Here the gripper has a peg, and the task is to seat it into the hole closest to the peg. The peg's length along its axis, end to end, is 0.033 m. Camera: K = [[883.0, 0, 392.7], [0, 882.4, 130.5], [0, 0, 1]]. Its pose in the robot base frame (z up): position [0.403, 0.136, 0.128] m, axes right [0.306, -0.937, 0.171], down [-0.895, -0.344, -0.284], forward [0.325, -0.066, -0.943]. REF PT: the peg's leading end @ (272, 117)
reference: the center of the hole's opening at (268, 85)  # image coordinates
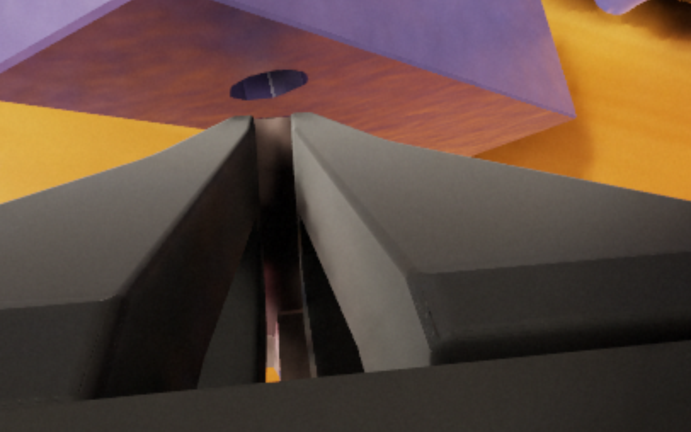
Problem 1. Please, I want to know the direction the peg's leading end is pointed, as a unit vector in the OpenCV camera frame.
[-0.06, -1.00, -0.04]
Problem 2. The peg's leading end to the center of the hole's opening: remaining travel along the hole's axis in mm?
4.2 mm
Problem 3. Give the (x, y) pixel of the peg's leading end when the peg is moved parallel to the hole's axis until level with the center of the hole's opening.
(265, 85)
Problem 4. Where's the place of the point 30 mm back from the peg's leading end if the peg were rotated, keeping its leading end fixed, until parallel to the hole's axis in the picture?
(326, 360)
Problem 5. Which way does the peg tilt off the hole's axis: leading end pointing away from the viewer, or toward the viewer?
Toward
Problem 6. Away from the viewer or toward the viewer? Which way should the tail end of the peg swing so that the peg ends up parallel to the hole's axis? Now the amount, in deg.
Toward, 17.8 degrees
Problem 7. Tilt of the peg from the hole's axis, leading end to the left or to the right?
Right
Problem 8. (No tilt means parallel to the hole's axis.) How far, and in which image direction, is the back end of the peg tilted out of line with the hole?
8.8° to the left
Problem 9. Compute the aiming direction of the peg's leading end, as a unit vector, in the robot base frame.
[0.86, 0.40, 0.32]
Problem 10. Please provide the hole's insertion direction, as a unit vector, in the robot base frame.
[0.85, 0.53, 0.00]
